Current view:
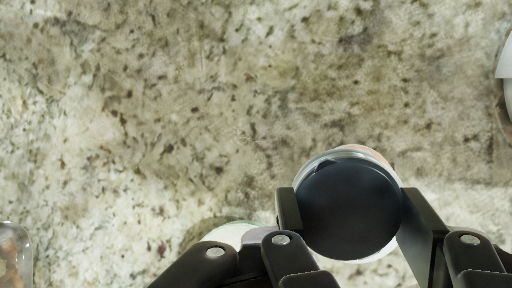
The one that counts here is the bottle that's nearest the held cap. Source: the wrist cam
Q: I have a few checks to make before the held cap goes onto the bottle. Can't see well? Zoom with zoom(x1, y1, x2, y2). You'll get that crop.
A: zoom(200, 38, 450, 288)
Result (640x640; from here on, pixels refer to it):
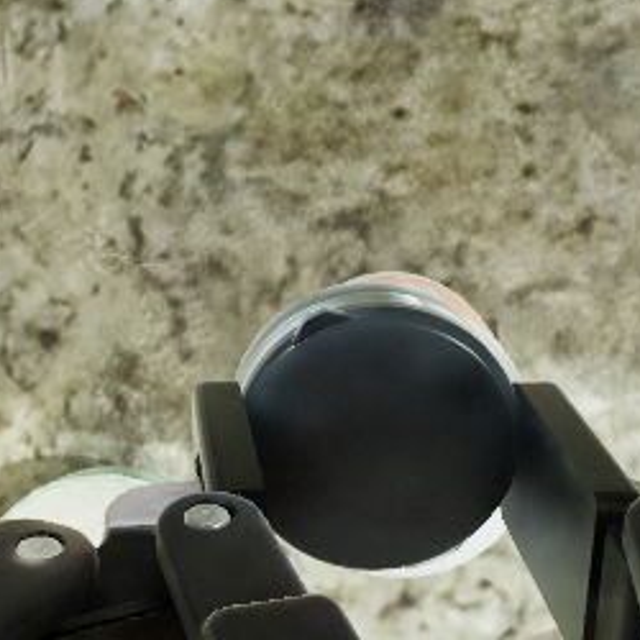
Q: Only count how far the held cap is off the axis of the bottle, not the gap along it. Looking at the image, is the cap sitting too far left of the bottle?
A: Yes
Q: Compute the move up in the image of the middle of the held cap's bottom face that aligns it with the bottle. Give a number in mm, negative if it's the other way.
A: -12
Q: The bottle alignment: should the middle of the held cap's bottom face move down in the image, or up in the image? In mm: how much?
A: Down, 12 mm
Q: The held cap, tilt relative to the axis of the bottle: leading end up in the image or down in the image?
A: Up
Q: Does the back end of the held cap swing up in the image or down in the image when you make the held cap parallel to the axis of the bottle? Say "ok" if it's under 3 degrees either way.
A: Up
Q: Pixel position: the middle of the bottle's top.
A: (392, 472)
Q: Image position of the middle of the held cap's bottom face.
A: (363, 408)
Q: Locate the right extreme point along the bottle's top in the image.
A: (496, 477)
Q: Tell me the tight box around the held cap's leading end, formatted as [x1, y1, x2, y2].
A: [229, 280, 498, 528]
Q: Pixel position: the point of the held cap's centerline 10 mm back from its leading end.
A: (374, 435)
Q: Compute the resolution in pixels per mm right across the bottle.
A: 6.4
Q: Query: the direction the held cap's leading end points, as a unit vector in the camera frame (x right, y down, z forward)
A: [0.03, -0.27, 0.96]
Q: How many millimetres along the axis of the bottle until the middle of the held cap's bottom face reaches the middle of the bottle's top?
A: Can't tell exactly from nearly end-on: probably 0 to 13 mm. A look from the side would help.
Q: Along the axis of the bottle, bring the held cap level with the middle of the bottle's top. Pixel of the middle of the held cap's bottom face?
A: (365, 396)
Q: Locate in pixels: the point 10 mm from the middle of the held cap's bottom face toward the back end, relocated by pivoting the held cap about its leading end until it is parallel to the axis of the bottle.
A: (362, 421)
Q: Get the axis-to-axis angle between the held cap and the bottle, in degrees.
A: 15.6 degrees
